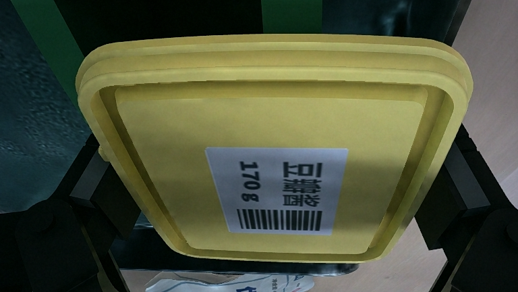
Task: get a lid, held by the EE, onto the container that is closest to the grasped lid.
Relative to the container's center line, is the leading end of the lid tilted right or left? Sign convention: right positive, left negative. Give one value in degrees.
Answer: 0
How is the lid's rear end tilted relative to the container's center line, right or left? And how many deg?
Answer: 0°
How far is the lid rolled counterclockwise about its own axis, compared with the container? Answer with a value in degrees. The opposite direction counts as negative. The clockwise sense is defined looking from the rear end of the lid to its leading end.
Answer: +1
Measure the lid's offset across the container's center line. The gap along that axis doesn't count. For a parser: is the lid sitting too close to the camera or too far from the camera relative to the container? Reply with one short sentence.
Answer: It is too far from the camera.
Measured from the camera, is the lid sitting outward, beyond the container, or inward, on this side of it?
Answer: Outward
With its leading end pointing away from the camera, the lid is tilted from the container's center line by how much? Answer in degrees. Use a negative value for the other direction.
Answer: -1
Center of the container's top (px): (189, 92)
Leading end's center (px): (267, 175)
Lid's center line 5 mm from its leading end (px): (266, 192)
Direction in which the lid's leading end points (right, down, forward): [0.06, -0.81, 0.59]
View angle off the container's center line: 47°
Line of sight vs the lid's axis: 58°
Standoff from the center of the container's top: 20.2 mm
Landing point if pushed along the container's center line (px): (270, 115)
